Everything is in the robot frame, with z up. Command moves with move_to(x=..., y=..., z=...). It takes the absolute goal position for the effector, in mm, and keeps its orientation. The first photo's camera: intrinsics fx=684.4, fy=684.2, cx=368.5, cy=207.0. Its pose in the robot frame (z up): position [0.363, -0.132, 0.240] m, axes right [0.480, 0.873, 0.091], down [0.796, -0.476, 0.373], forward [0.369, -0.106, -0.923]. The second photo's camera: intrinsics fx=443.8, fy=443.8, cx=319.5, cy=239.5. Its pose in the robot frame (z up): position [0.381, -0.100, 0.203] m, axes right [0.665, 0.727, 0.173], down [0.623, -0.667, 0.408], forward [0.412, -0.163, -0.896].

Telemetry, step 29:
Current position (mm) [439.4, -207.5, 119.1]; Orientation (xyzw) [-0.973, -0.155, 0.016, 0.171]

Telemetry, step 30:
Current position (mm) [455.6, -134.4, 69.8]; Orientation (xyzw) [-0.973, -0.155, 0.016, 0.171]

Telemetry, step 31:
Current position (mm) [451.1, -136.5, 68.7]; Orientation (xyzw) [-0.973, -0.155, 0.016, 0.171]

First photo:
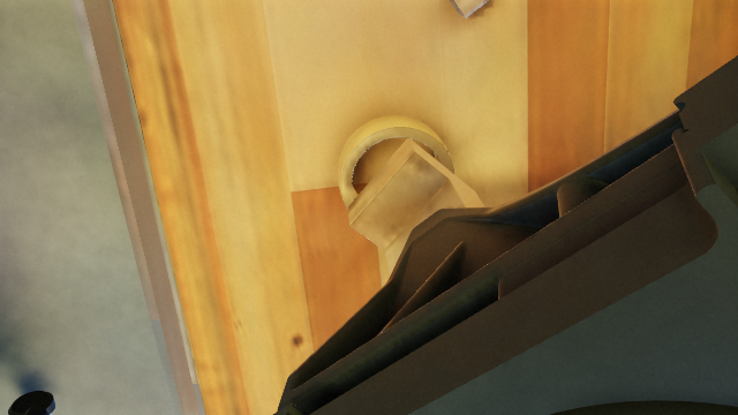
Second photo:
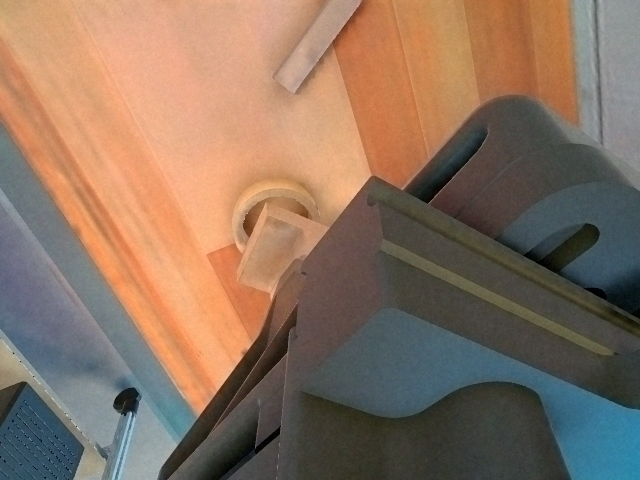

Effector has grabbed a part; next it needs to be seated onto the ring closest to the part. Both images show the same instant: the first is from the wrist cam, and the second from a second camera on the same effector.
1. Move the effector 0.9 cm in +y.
move_to(x=451.1, y=-127.5, z=68.7)
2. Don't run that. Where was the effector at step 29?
[439.4, -207.5, 119.1]
